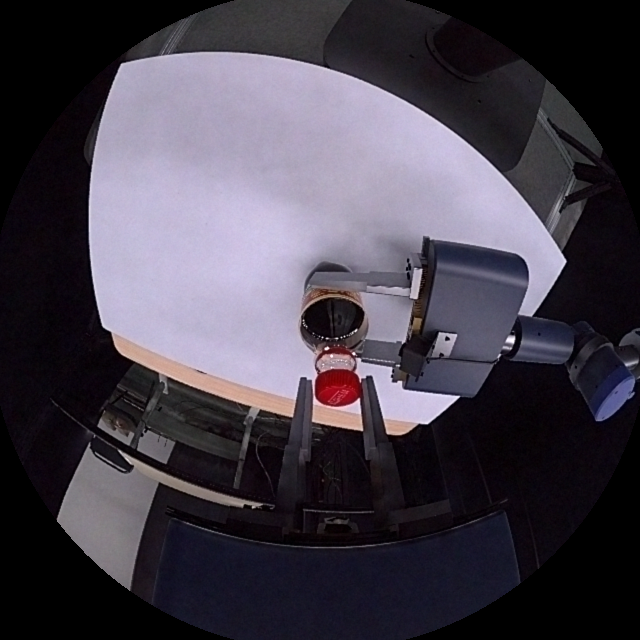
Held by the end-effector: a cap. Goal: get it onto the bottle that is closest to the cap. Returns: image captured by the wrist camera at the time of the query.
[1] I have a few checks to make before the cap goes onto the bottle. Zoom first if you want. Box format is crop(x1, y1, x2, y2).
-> crop(280, 330, 380, 430)
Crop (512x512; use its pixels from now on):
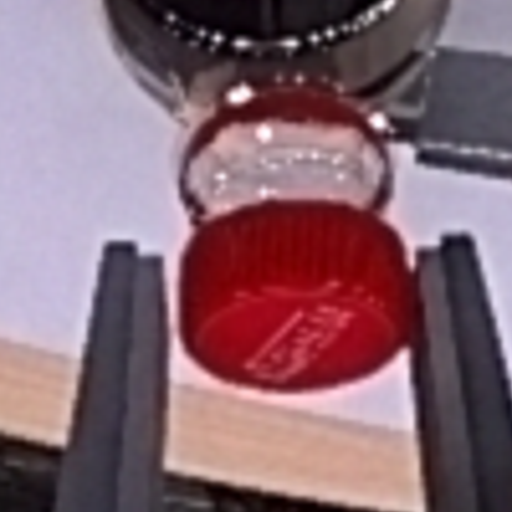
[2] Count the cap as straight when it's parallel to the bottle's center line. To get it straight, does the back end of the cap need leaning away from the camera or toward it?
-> Toward the camera
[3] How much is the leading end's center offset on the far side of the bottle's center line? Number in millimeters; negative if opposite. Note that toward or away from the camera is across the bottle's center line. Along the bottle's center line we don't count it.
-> -1.9
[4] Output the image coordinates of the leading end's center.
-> (293, 262)
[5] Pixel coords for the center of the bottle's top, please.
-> (290, 252)
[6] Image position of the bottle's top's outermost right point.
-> (385, 245)
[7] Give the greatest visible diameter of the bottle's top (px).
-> 189 px
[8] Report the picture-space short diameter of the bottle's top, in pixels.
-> 120 px
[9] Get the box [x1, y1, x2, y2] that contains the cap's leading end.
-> [178, 193, 407, 321]
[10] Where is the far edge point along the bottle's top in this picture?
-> (293, 309)
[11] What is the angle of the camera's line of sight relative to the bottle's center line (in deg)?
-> 50°
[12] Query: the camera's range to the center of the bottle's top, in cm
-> 15.7 cm
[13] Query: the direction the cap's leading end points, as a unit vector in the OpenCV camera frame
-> [0.02, -0.65, 0.76]
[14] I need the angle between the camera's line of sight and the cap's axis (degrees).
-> 56°
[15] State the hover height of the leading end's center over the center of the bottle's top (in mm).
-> 3.5 mm
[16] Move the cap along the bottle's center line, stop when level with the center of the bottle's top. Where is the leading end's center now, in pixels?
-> (292, 242)
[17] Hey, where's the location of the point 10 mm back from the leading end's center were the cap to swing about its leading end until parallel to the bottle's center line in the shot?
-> (297, 323)
